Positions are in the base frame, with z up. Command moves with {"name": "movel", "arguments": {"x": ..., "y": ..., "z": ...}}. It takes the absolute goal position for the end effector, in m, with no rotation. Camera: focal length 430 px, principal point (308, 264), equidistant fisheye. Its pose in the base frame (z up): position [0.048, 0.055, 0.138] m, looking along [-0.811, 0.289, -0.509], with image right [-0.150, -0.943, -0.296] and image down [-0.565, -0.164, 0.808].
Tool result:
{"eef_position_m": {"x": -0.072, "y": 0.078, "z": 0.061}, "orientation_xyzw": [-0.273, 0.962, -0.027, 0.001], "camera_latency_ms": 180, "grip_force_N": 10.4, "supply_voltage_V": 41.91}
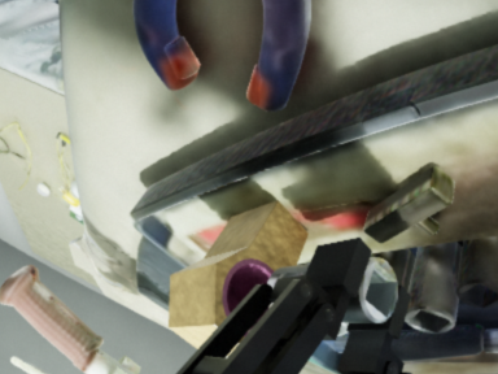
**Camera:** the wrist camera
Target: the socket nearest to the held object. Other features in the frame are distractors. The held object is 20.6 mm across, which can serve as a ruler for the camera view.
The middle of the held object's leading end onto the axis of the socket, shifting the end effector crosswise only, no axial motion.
{"name": "movel", "arguments": {"x": -0.066, "y": 0.082, "z": 0.067}}
